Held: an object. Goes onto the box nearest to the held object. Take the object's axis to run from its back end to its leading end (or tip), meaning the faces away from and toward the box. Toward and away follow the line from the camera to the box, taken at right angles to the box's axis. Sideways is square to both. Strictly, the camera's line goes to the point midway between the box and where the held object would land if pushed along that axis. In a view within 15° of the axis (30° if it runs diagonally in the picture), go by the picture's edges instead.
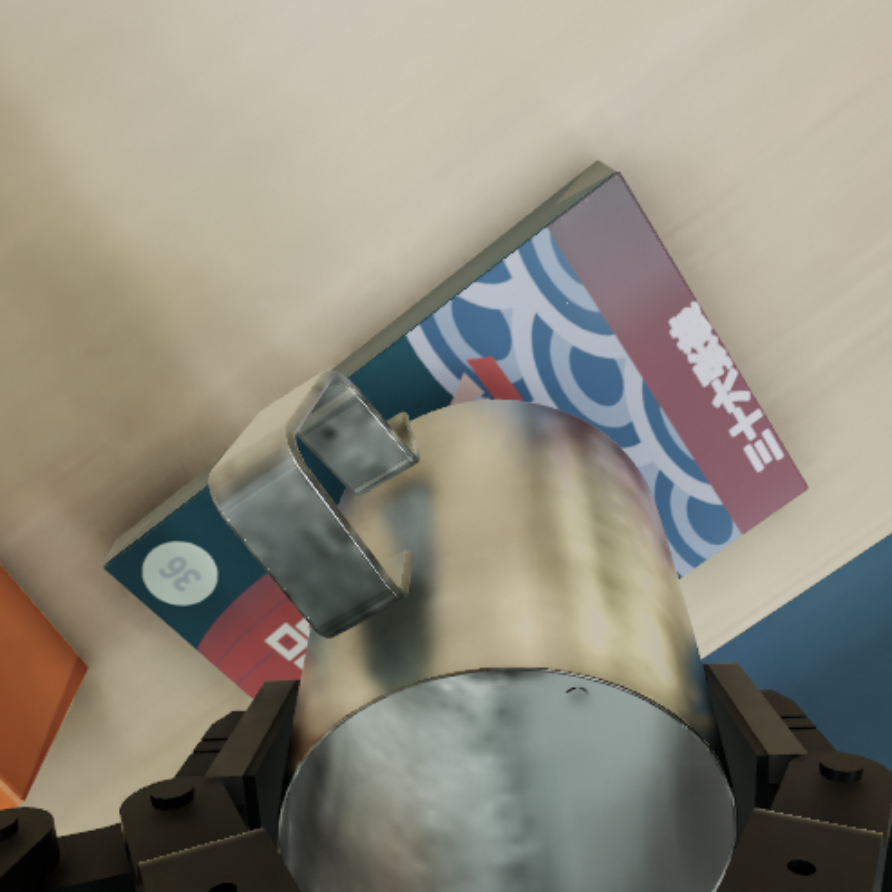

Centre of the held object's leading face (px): (497,549)
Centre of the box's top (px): (477,526)
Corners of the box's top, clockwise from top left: (99,567), (626,159), (810,490), (364,801)
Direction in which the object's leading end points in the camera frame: [-0.02, -0.52, 0.85]
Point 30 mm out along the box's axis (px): (501,584)
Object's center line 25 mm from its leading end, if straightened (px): (522,607)
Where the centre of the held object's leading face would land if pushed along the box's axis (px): (475,500)
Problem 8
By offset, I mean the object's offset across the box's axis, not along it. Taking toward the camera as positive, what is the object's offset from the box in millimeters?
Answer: 6.5 mm
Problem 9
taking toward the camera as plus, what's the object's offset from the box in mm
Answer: +6.5 mm
